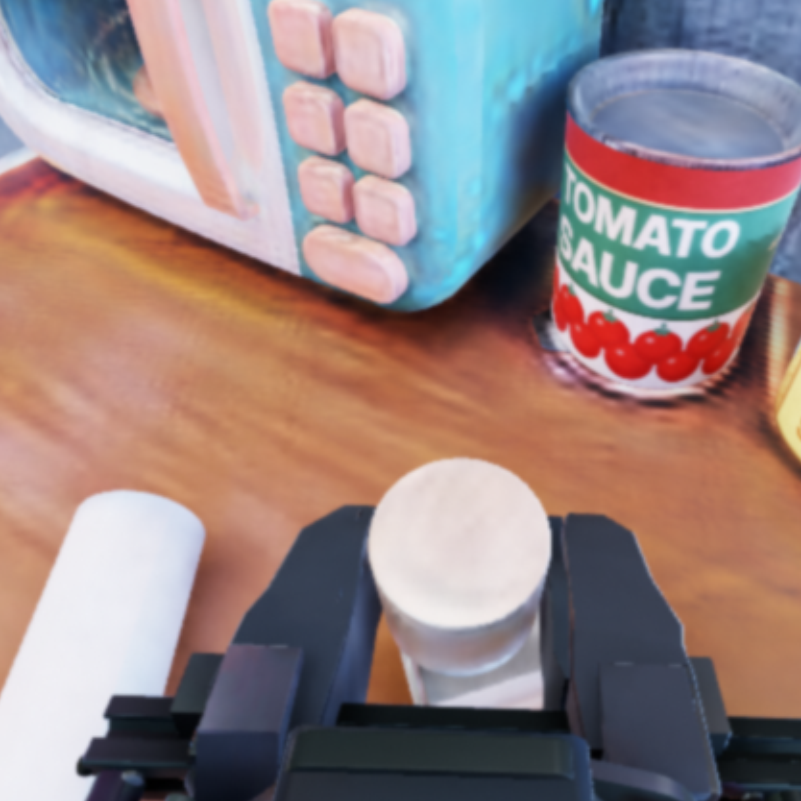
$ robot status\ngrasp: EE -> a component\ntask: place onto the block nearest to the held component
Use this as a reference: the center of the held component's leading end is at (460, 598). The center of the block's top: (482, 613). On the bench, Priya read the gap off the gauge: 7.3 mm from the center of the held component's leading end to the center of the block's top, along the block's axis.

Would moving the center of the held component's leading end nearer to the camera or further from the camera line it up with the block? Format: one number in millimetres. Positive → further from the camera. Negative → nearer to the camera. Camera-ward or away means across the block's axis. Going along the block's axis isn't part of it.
0.6
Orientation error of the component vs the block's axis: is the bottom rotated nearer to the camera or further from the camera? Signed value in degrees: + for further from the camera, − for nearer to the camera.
9
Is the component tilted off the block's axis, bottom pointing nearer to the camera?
no
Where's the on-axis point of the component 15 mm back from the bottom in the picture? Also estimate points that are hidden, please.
(460, 569)
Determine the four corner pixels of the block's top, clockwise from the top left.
(390, 572), (529, 534), (583, 657), (428, 708)
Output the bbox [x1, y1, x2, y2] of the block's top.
[390, 534, 583, 708]
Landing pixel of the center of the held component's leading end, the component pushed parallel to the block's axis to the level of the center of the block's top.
(461, 615)
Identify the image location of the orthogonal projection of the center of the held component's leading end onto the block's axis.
(483, 596)
